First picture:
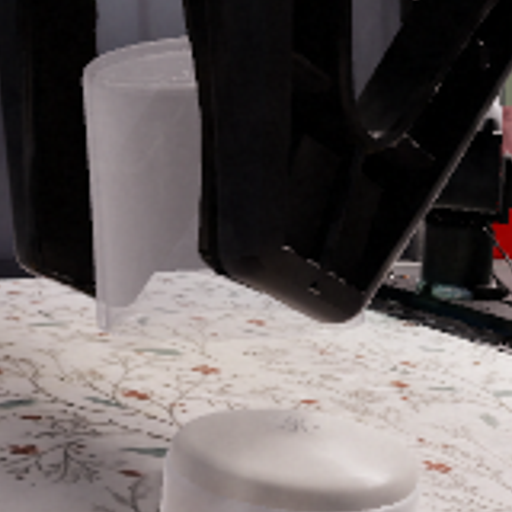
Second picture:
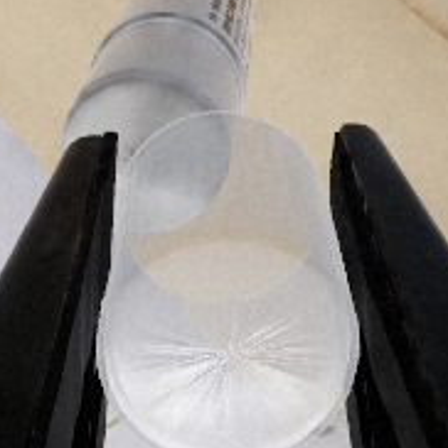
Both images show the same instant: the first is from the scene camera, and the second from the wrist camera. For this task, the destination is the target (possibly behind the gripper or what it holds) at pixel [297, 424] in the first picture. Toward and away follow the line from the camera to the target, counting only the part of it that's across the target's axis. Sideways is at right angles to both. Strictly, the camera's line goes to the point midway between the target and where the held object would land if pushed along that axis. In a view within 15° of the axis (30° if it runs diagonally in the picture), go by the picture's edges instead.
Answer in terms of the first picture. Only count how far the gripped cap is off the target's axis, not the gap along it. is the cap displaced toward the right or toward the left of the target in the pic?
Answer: toward the left
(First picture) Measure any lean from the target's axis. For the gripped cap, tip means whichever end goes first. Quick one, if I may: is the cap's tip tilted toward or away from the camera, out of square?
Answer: Toward
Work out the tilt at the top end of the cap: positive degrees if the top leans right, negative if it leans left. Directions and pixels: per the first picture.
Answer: -5°
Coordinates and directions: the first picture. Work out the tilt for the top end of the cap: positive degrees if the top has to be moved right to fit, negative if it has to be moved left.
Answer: +5°
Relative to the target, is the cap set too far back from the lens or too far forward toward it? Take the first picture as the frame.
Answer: Too far back from the lens, 9.1 mm.
